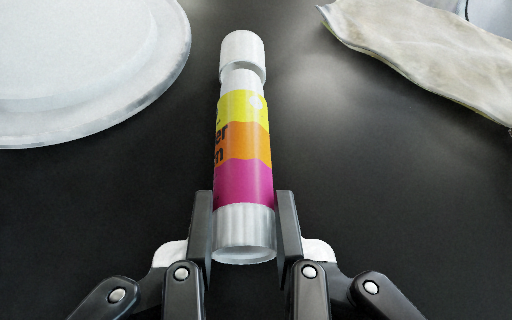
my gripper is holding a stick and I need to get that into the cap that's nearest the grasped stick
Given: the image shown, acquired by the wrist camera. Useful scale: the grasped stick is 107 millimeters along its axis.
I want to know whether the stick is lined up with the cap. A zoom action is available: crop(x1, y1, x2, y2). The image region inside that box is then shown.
crop(130, 0, 360, 230)
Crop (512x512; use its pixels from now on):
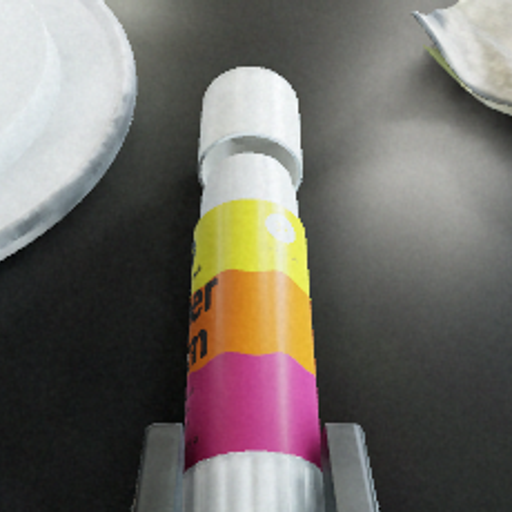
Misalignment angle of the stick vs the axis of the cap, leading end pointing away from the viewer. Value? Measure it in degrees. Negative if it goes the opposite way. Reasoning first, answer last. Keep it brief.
If it were straight, the stick would be seen about 44° from end-on
It's seen about 42° from end-on
Its rear end leans 44 - 42 = 2° toward the viewer, so its leading end points away from the viewer
So: 2
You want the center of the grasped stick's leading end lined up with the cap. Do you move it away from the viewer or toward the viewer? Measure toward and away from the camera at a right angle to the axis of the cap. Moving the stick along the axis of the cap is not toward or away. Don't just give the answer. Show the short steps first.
Leading end at (249, 185), cap at (250, 174)
Gap along the axis ≈ 7.1 mm
Pushed straight in, it lands at (249, 168)
Its miss has a component of 6.4 px toward the viewer
Scale that way ≈ 2.64 px/mm
Offset = 6.4 / 2.64 = 2.4 mm
So: away
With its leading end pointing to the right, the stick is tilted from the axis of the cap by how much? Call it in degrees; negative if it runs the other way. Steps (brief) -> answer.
Leading end at (249, 185)
50 mm back along its center line: (250, 330)
If it were straight, that would be at (247, 332)
The difference has a component of 3.4 px to the right
At about 4.14 px/mm, that's 3.4 / 4.14 = 0.8 mm
Its rear end leans asin(0.8 / 50) = 1° that way, so its leading end points to the left
So: -1
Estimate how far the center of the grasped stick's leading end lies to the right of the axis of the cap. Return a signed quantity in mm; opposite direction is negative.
-0.3
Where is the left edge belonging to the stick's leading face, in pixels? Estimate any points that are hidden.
(206, 185)
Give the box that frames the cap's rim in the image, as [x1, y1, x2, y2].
[201, 135, 298, 209]
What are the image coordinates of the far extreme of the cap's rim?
(249, 209)
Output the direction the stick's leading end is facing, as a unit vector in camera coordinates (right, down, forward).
[-0.03, -0.84, 0.55]
